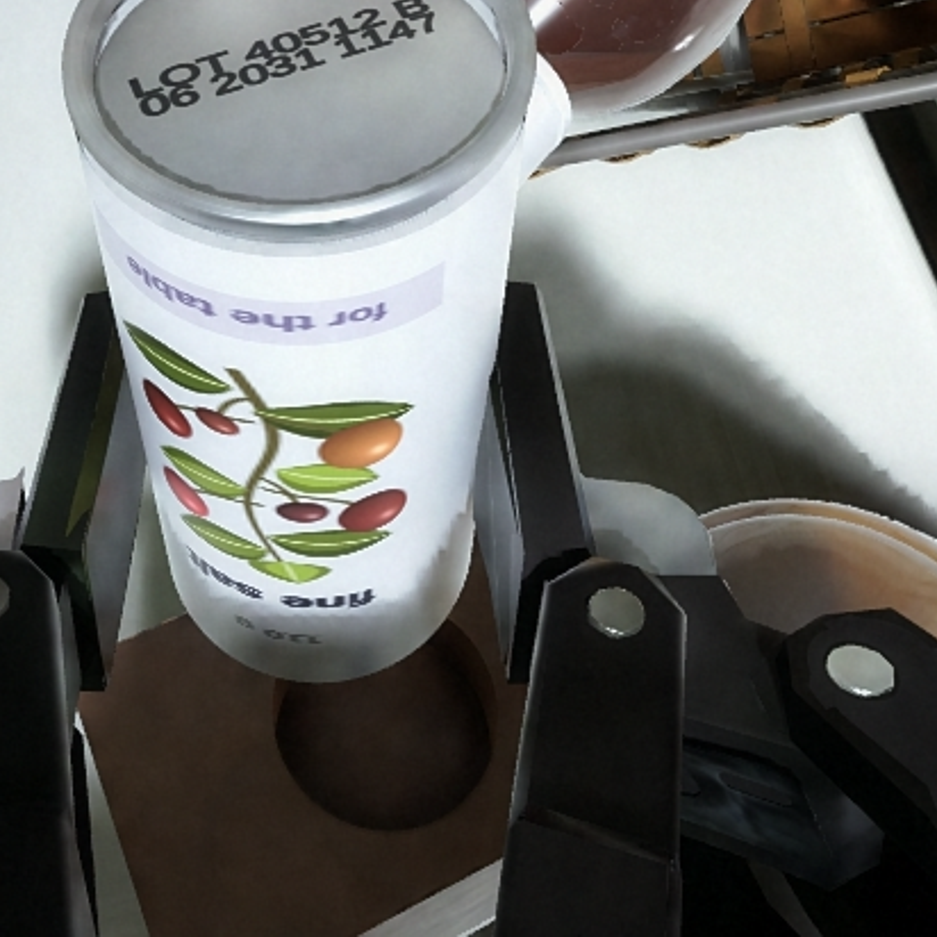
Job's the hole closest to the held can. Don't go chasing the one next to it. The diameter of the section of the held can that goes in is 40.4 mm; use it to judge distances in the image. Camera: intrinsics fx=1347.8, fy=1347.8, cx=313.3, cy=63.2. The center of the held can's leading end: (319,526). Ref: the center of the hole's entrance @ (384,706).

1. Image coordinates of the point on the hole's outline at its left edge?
(272,700)
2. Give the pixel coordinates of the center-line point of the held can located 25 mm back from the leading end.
(315,428)
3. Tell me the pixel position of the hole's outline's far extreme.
(386,596)
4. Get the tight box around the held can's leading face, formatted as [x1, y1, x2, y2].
[167, 393, 470, 682]
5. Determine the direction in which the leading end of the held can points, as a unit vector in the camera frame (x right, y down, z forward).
[0.02, 0.71, 0.70]
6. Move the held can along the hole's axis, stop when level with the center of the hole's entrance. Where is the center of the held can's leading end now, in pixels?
(322,784)
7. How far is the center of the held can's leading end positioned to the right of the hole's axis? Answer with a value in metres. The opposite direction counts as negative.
-0.0112
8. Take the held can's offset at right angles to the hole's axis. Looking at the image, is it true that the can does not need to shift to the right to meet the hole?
No
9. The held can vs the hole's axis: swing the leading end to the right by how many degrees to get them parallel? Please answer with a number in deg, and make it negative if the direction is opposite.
-1
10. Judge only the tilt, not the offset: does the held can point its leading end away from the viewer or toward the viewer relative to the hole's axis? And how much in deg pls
0°
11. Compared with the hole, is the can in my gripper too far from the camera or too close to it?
It's too close to the camera.
